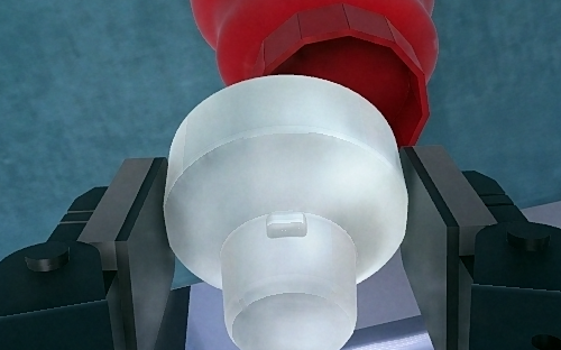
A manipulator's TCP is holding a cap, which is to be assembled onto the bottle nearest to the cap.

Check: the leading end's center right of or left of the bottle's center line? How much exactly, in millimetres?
left, 12 mm

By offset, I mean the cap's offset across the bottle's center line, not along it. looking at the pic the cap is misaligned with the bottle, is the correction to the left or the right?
to the right

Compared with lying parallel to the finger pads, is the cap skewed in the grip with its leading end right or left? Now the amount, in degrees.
0°

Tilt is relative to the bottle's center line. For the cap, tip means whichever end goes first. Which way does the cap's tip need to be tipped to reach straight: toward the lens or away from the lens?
Away from the lens, by 9°.

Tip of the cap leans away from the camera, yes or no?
No

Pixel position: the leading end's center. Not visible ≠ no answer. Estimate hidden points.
(283, 164)

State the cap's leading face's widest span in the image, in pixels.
228 px

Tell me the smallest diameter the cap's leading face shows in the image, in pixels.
168 px

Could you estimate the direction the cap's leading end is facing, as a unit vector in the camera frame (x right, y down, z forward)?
[-0.02, -0.60, 0.80]

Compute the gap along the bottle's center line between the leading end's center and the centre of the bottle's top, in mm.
15 mm

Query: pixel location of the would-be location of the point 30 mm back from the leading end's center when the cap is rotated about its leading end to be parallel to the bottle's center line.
(292, 275)

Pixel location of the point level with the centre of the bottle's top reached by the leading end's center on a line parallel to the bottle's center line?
(280, 123)
